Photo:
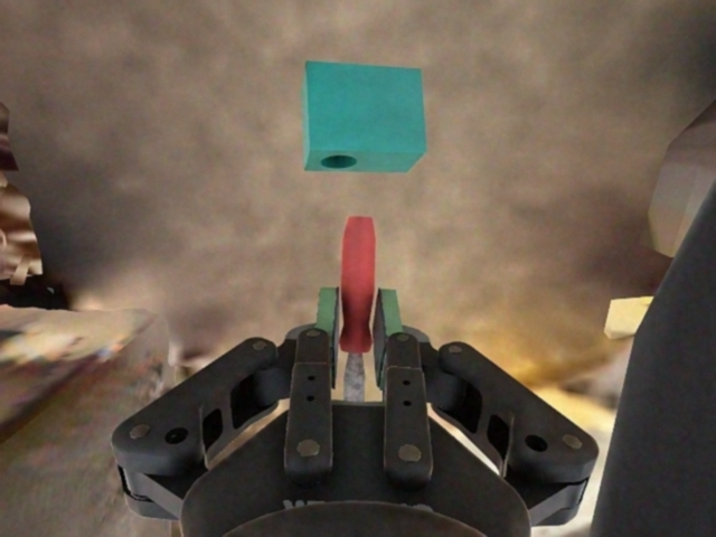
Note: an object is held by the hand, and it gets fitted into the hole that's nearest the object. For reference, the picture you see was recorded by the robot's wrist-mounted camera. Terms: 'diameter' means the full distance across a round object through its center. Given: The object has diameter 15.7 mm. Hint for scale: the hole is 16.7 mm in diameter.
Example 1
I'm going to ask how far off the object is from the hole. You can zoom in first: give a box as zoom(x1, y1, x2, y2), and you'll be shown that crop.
zoom(230, 60, 500, 330)
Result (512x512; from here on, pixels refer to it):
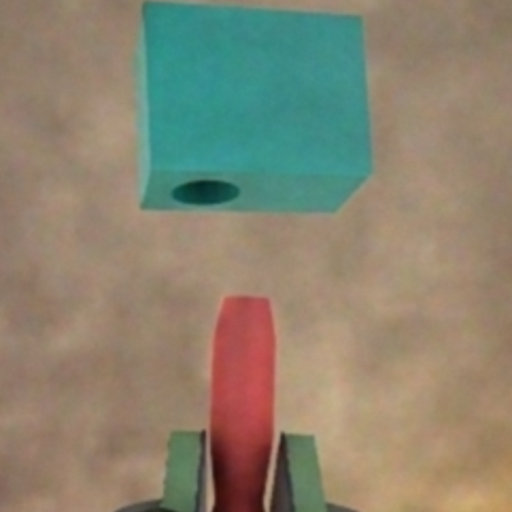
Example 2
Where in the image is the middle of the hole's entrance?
[205, 193]
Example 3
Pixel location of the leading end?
[246, 298]
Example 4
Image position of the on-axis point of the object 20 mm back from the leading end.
[243, 380]
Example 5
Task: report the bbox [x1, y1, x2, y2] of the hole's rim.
[171, 180, 240, 205]
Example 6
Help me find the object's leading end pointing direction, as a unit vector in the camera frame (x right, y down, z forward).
[0.03, -1.00, -0.01]
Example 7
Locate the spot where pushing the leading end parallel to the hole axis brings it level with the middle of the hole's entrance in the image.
[240, 200]
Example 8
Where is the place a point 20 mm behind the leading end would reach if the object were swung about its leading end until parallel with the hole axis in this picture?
[250, 379]
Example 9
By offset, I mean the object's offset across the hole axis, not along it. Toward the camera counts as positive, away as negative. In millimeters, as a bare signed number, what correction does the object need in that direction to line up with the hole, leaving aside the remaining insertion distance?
6.3
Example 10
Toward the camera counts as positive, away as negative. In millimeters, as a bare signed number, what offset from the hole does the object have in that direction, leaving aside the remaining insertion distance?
-6.3
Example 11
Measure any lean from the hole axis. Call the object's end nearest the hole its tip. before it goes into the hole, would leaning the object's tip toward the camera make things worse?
yes
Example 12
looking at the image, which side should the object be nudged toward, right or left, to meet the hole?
left
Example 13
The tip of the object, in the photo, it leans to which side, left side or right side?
right
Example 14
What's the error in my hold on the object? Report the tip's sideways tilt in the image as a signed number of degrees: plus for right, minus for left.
4.8°
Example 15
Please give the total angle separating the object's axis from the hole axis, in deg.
8.7
